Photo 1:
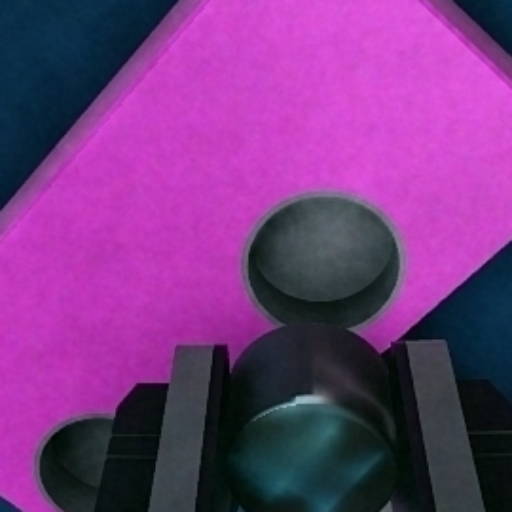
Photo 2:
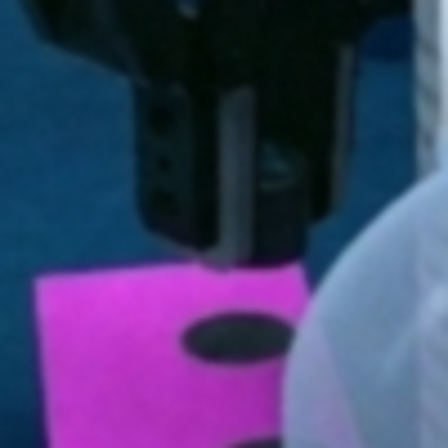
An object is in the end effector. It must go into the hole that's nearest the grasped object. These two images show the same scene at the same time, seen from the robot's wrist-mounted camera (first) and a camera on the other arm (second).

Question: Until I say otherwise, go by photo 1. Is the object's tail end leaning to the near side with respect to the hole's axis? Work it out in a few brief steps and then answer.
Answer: If it were straight, the object would be seen about 32° from end-on
It's seen about 36° from end-on
Its tail end leans 36 - 32 = 4° to the far side, so its leading end points to the near side
So: No
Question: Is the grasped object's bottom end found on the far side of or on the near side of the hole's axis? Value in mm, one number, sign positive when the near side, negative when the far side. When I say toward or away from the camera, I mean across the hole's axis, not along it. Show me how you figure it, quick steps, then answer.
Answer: Photo 1: leading end at [309, 389], hole at [322, 266]
Photo 2: leading end at [252, 244], hole at [239, 337]
Let g be the gap along the axis, d the offset away from photo 1's camera, and s the offset to the right in photo 1
s ≈ -2.7 mm
In photo 1 it looks 16.8 mm out along the axis: 0.43 g + 0.9 d + 0.02 s = 16.8
In photo 2 it looks 18.2 mm out along the axis: 0.89 g - 0.29 d + 0.36 s = 18.2
Solving: g = 23.9 mm, d = 7.3 mm
So: -7.3
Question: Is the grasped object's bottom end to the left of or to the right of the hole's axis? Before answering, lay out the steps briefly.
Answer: Leading end at [309, 389], hole at [322, 266]
Gap along the axis ≈ 24.0 mm
Pushed straight in, it lands at [307, 309]
Its miss has a component of 17.7 px left
Scale that way ≈ 6.51 px/mm
Offset = 17.7 / 6.51 = 2.7 mm
So: Left
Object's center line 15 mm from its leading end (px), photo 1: [311, 458]
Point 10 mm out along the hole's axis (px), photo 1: [324, 296]
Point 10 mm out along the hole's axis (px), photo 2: [236, 294]
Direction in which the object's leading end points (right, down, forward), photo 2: [-0.09, 0.81, 0.58]
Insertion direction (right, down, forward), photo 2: [-0.02, 0.83, 0.56]
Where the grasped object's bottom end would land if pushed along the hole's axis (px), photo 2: [259, 351]
